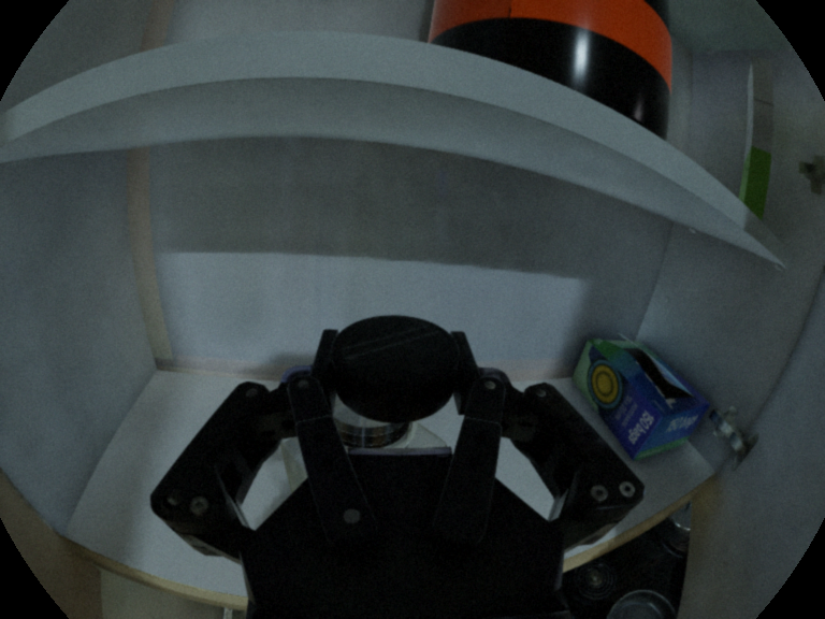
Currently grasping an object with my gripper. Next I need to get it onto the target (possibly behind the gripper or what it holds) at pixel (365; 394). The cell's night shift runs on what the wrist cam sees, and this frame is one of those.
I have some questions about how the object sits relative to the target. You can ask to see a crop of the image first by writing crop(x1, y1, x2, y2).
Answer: crop(260, 270, 560, 570)
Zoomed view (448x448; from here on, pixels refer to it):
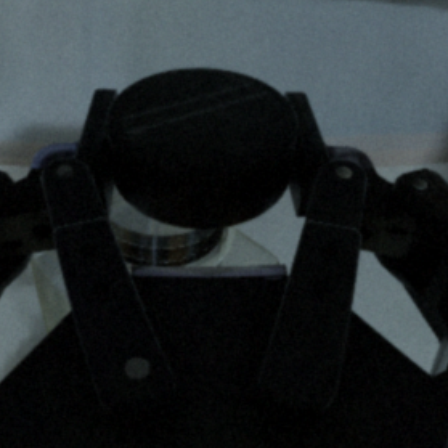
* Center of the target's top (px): [158, 185]
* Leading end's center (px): [201, 164]
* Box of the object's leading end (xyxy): [111, 114, 290, 230]
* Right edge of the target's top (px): [231, 192]
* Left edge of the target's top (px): [85, 176]
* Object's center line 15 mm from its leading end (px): [202, 124]
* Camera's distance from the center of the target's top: 15.9 cm
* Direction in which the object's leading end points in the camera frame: [-0.05, 0.89, 0.46]

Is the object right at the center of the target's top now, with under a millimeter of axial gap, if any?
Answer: No
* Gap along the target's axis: 14.5 mm
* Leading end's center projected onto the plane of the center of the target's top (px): [196, 199]

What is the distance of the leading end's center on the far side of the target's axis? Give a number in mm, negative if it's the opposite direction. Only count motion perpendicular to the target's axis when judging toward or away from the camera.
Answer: -4.8

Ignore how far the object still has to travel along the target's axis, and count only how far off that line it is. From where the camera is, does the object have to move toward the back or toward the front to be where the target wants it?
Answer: back

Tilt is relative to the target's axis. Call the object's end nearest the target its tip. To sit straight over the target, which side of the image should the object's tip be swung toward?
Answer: Left

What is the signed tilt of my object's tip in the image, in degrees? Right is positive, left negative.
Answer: 4.8°

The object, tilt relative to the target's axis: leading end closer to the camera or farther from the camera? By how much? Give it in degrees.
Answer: Farther, 3.0°

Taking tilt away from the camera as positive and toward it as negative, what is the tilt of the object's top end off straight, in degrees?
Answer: -3.0°
